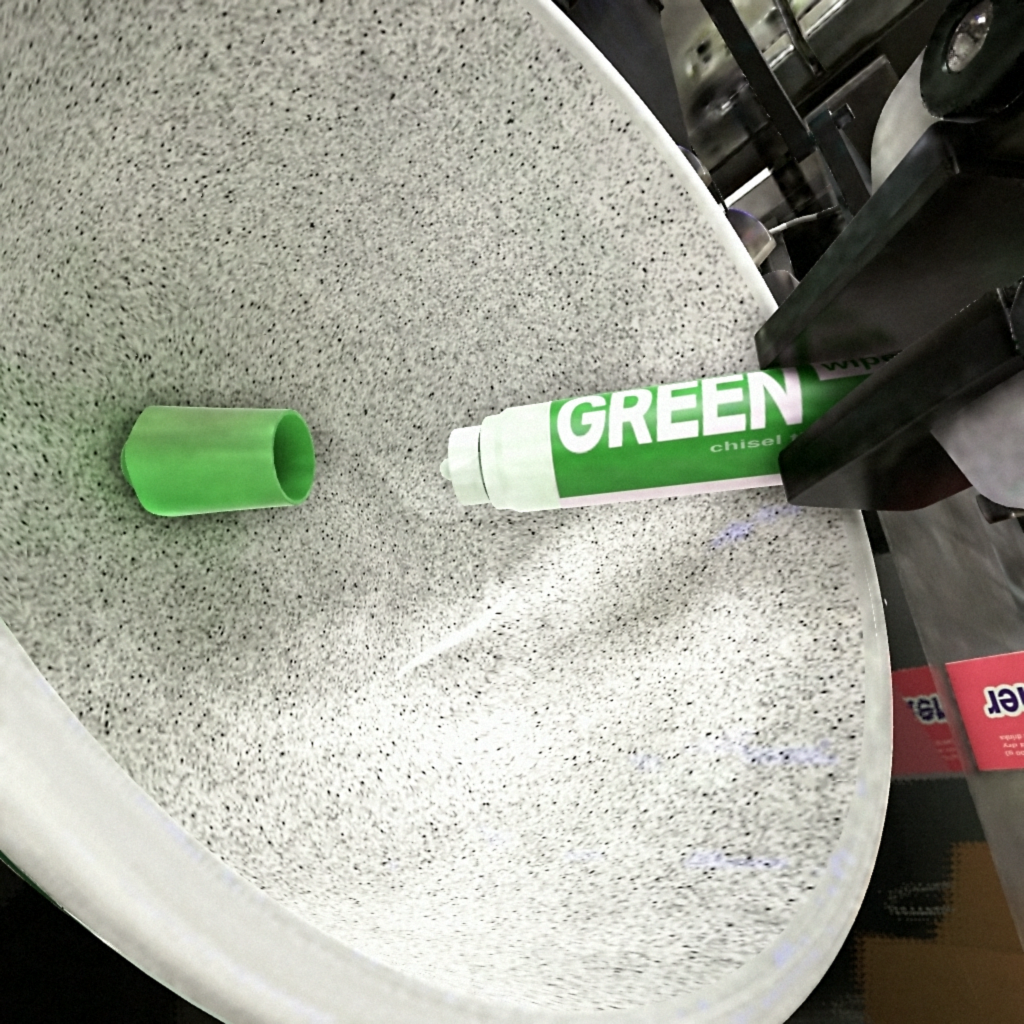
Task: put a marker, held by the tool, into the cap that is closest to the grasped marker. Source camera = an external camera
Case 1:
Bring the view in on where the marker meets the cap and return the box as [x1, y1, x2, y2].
[150, 280, 670, 800]
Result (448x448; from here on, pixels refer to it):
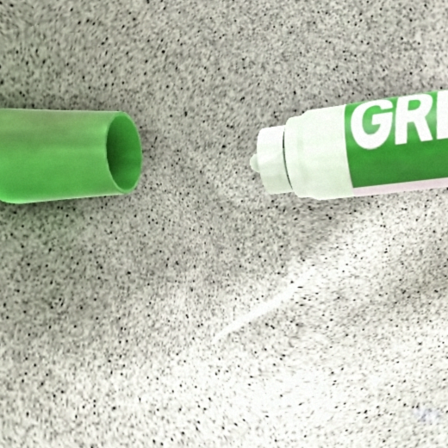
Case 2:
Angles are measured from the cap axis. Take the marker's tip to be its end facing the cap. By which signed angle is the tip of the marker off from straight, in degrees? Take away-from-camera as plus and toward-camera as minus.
+6°
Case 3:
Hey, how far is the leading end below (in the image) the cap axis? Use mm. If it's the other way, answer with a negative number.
3
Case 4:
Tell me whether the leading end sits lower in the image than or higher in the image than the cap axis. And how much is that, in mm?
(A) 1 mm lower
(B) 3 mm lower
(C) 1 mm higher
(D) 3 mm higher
B
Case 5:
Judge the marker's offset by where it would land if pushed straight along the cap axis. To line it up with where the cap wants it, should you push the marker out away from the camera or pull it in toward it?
Pull in
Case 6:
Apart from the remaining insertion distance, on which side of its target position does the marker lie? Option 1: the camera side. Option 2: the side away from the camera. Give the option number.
2
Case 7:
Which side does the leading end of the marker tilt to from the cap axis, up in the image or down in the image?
down
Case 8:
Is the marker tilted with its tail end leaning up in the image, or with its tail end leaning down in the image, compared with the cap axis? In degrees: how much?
5° up
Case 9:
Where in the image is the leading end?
(250, 163)
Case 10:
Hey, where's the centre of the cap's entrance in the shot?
(124, 152)
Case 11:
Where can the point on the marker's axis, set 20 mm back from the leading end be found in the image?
(347, 151)
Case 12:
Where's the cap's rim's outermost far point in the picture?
(140, 152)
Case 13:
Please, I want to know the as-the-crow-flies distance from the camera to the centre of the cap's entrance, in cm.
10.8 cm
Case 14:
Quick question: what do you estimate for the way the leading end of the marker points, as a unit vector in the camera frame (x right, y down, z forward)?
[-0.97, 0.11, 0.21]
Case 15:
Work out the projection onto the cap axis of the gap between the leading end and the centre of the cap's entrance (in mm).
23
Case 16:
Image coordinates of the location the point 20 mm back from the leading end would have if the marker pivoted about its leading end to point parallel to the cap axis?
(348, 160)
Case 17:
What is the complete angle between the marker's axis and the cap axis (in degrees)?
8
